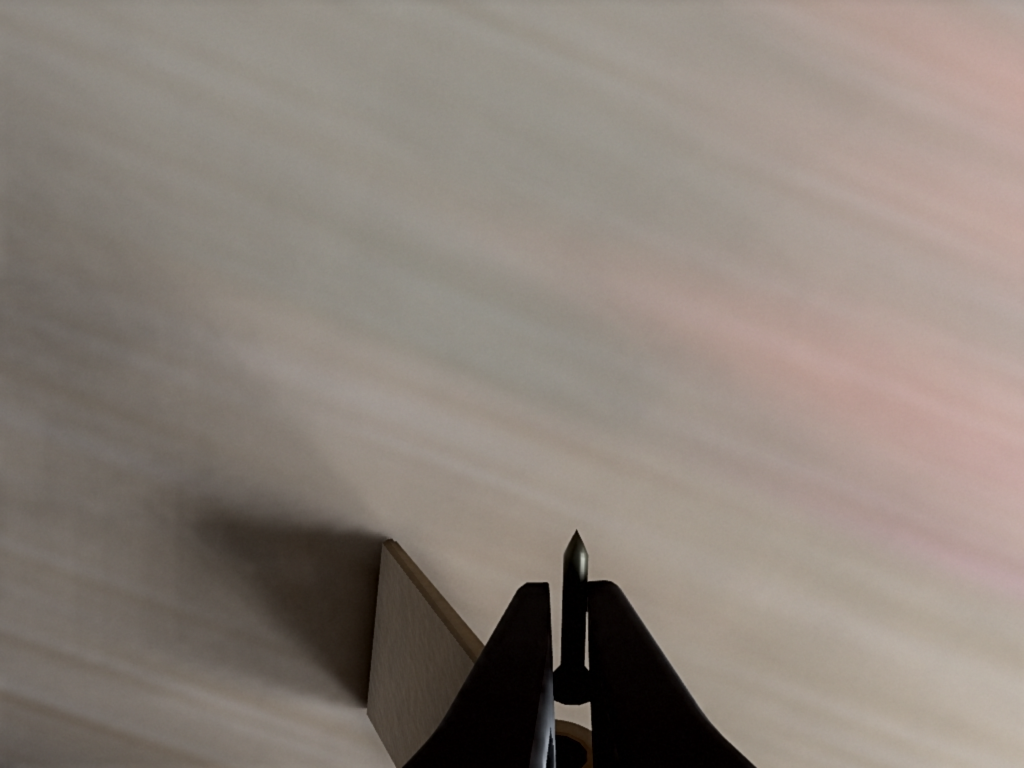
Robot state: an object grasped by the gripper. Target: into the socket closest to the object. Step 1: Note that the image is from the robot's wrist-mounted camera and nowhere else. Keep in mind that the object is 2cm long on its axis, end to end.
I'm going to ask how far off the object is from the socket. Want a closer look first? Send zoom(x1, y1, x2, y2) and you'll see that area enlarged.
zoom(420, 398, 790, 768)
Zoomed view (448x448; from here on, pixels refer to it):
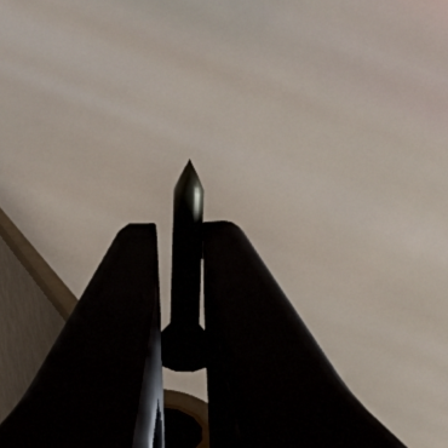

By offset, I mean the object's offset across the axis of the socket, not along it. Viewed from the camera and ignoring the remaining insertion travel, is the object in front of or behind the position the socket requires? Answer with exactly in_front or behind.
in_front

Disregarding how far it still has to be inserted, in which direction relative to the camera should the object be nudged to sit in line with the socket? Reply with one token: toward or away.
away

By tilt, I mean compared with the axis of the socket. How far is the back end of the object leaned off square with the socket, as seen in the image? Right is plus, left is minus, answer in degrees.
-6°

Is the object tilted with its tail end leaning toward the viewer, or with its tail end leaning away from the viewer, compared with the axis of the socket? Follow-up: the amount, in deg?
Toward, 1°

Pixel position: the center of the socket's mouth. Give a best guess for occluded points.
[169, 429]

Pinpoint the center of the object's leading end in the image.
[183, 352]

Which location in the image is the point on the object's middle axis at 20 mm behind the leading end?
[189, 159]

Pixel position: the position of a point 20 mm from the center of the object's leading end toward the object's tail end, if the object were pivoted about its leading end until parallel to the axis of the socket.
[215, 160]

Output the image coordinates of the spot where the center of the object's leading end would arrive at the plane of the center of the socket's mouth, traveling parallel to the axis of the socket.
[169, 441]
